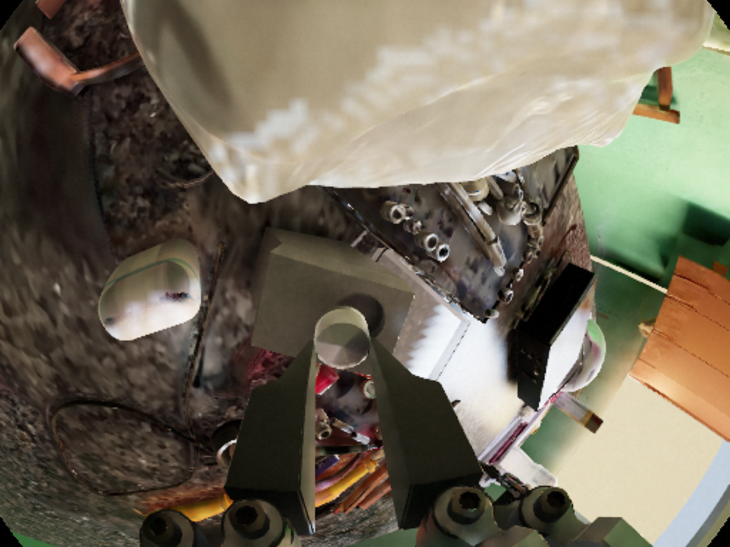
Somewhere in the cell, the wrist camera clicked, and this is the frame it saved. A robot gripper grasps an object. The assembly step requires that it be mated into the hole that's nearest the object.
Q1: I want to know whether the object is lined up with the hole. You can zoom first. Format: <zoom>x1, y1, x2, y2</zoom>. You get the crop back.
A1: <zoom>250, 220, 400, 370</zoom>
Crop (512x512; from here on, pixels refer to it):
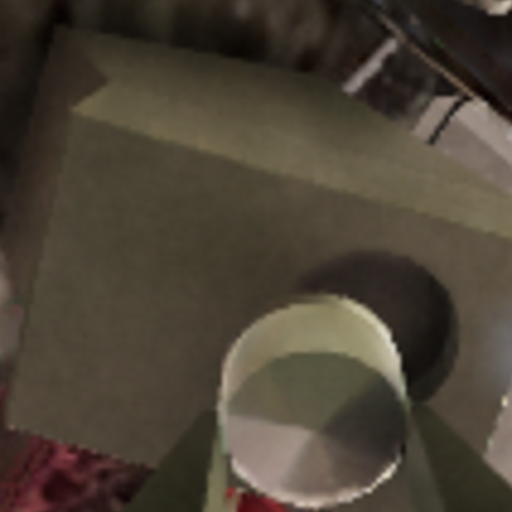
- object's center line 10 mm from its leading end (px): (314, 418)
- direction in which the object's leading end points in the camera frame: [-0.10, -0.30, 0.95]
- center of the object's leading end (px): (311, 370)
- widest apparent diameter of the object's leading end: 173 px
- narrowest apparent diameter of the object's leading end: 151 px
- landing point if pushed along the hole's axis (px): (309, 309)
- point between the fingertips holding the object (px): (312, 410)
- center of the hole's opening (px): (367, 339)
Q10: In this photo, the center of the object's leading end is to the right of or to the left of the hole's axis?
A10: left
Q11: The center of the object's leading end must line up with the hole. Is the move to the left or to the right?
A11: right
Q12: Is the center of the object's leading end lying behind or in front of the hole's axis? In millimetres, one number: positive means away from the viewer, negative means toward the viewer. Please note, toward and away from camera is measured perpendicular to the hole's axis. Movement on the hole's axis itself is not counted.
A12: -4.7
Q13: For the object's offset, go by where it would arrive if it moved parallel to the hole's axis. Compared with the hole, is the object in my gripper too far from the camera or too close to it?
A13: It's too close to the camera.
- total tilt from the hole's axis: 4.2°
